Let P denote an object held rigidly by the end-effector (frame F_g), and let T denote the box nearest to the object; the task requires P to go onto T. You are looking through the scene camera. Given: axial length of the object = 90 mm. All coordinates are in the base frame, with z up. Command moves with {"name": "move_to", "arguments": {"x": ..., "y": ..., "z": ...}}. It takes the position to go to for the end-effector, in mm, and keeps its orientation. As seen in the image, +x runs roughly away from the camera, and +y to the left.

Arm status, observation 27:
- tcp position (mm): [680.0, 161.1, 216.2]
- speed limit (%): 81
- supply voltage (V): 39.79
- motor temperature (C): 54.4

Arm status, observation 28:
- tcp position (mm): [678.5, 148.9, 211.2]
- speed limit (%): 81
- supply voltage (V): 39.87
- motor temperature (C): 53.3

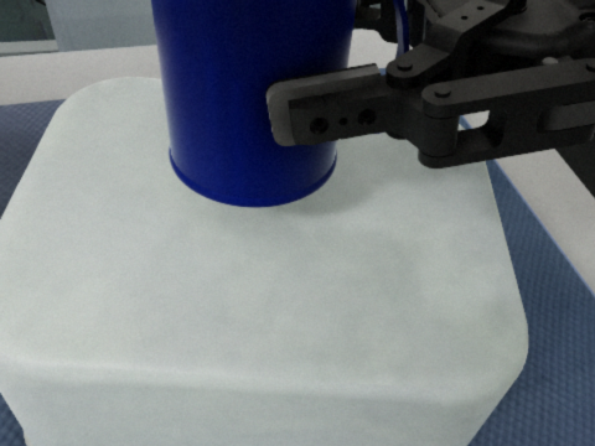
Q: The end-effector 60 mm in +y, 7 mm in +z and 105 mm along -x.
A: {"name": "move_to", "arguments": {"x": 573.5, "y": 208.9, "z": 218.2}}
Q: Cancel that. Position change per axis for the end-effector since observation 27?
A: [-1.5, -12.2, -5.0]
